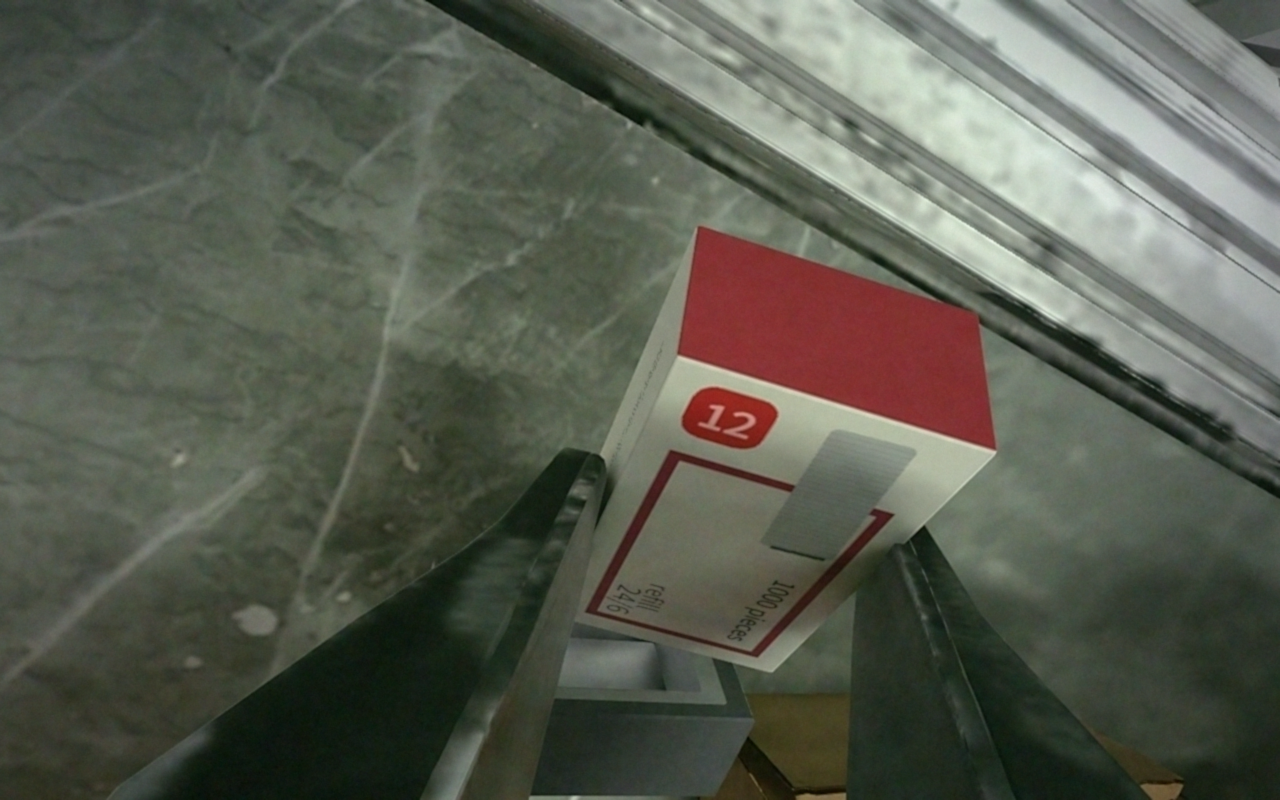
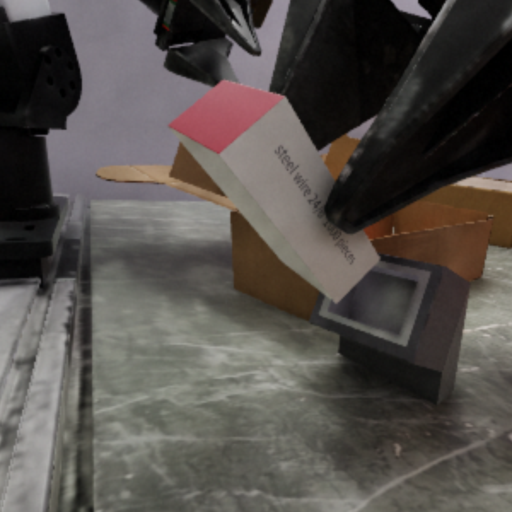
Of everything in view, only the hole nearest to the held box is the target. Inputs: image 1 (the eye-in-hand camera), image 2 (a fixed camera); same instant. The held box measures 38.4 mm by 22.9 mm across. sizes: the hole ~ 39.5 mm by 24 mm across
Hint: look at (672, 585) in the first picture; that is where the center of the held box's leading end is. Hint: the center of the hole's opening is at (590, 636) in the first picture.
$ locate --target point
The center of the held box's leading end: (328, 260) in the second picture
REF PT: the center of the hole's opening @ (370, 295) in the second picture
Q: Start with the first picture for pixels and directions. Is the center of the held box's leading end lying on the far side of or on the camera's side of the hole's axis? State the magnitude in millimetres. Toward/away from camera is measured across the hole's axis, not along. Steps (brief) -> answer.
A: The first picture: leading end at (672, 585), hole at (590, 636)
The second picture: leading end at (328, 260), hole at (370, 295)
Let g be the gap along the axis, d the offset away from the first picture's camera, and s the offset to the right in the first picture
s ≈ 10.3 mm
In the first picture it looks 13.2 mm out along the axis: 0.73 g + 0.69 d - 0.03 s = 13.2
In the second picture it looks -5.6 mm across the axis (down is positive): 0.94 d - 0.35 s = -5.6
Solving: g = 20.5 mm, d = -2.1 mm
So: Camera's side, 2.1 mm

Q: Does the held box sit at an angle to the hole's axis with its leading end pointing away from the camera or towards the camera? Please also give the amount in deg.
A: Away, 20 degrees

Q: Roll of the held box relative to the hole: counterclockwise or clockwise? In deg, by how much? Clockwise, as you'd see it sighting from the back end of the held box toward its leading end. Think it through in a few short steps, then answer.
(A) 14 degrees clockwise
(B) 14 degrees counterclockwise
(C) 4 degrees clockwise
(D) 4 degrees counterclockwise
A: Across its leading end, its midline runs from (566, 556) to (775, 613)
Matched to the hole, that would run from (564, 582) to (773, 588)
So it's rolled about 14° clockwise
So: A

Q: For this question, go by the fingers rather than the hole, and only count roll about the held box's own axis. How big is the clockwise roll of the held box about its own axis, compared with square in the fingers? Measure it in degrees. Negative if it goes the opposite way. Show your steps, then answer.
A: Across its leading end, its midline runs from (566, 556) to (775, 613)
Square in the fingers, that would run from (567, 554) to (775, 615)
So it's rolled about 1° counterclockwise
So: -1
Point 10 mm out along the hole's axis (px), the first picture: (605, 598)
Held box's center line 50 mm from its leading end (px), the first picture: (782, 419)
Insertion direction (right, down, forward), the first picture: [-0.29, 0.83, 0.48]
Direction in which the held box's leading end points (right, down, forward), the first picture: [-0.27, 0.60, 0.76]
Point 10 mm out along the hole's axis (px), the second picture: (355, 288)
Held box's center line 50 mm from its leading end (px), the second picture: (256, 161)
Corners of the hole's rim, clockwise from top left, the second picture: (345, 259), (419, 276), (399, 336), (327, 311)
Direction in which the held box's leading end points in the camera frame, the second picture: [0.39, 0.59, 0.71]
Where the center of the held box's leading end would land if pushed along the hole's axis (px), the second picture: (360, 276)
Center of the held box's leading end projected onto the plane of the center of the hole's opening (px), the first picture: (638, 665)
